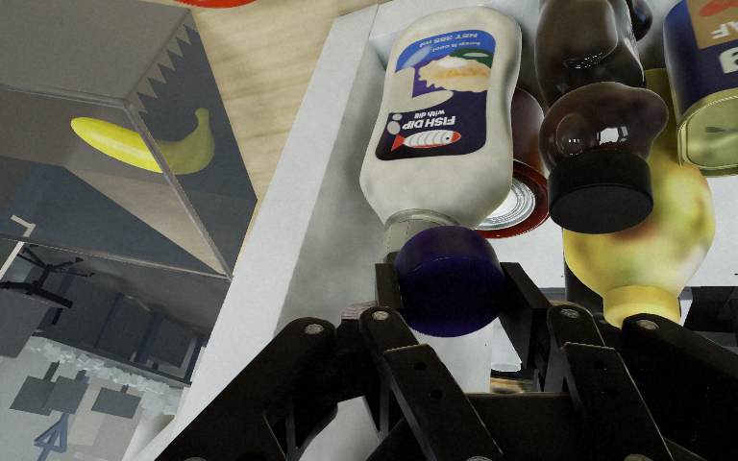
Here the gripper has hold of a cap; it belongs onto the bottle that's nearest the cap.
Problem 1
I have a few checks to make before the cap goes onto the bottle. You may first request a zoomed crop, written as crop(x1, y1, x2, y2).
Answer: crop(330, 150, 600, 420)
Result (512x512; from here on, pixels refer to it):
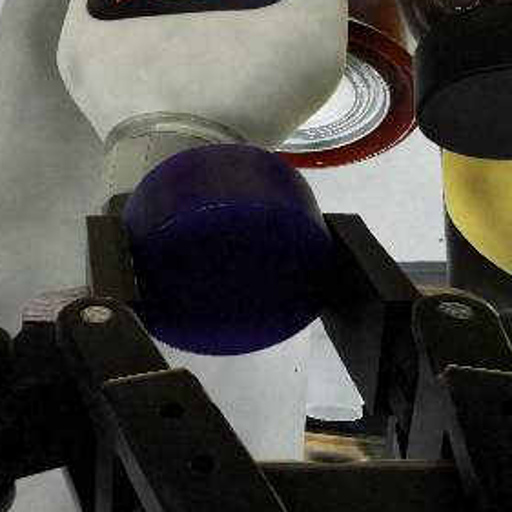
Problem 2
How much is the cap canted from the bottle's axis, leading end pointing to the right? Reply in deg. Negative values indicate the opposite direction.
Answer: -12
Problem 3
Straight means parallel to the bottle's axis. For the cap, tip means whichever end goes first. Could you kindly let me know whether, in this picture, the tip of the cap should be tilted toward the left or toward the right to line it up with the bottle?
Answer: The tip should be tilted toward the right.
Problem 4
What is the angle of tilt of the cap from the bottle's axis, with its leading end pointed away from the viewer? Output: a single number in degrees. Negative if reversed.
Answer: +24
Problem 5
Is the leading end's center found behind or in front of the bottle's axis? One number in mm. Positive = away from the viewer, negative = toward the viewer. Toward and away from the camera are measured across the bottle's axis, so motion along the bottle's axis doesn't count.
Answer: -27
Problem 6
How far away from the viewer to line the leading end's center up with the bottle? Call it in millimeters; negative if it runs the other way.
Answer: +27
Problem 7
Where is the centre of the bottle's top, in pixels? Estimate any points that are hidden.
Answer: (168, 223)
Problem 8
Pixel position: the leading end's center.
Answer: (216, 224)
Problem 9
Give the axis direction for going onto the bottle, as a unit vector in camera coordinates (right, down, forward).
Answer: [0.19, -0.85, 0.49]
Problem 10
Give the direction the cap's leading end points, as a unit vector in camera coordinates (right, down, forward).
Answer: [-0.02, -0.58, 0.81]
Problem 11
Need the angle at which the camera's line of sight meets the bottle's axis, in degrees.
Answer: 64 degrees
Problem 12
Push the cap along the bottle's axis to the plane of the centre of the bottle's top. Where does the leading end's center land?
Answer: (222, 176)
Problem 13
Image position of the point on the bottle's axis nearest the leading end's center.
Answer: (161, 267)
